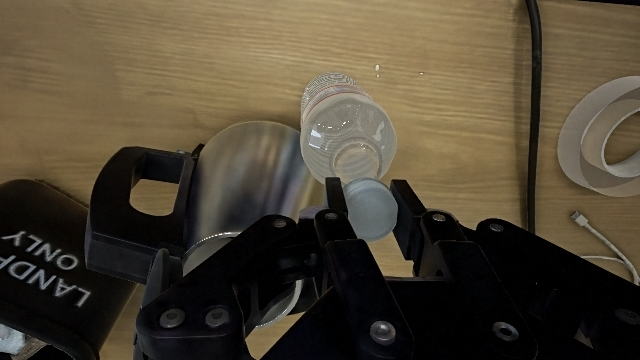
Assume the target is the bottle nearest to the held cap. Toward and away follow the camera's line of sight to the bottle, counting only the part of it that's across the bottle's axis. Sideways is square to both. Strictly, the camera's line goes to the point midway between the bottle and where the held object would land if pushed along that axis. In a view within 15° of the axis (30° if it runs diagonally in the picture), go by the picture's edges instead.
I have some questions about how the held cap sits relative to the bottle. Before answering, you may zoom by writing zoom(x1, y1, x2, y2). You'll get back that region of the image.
zoom(290, 120, 440, 270)
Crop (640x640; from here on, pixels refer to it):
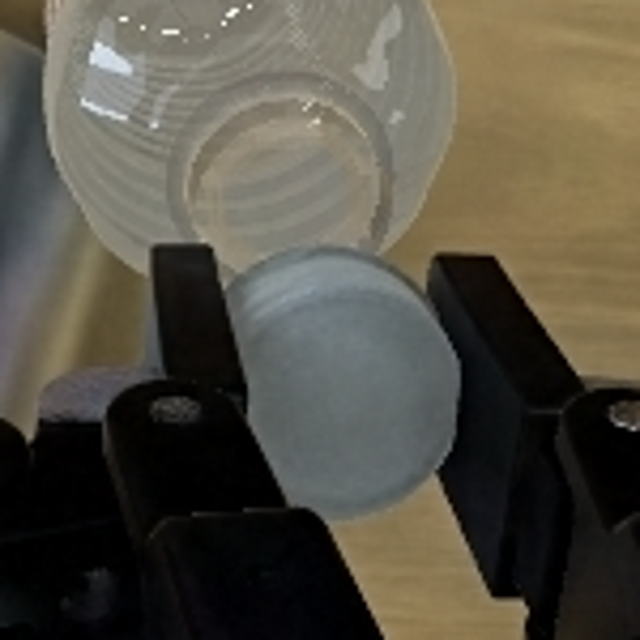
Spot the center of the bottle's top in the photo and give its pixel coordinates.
[292, 213]
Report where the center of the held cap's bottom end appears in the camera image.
[318, 370]
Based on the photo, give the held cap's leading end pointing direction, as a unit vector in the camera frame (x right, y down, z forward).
[-0.05, -0.25, 0.97]
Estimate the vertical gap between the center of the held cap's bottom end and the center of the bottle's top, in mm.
28.4
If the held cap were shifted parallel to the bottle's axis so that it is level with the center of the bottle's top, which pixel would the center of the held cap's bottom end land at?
[282, 267]
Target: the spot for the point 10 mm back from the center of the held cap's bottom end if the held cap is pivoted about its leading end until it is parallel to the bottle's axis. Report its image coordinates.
[334, 414]
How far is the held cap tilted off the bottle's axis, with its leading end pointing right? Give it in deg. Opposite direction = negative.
-4
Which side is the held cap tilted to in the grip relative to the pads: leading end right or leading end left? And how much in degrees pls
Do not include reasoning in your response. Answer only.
0°
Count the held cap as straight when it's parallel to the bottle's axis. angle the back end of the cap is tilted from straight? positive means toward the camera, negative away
+8°
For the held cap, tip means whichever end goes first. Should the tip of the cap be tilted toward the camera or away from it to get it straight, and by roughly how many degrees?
Toward the camera, 8°
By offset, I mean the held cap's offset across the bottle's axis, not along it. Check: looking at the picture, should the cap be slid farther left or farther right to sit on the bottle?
Farther right
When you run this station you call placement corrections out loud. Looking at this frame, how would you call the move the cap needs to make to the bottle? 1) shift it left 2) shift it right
2
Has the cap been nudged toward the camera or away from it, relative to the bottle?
Away from it
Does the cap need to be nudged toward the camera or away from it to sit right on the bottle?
Toward it
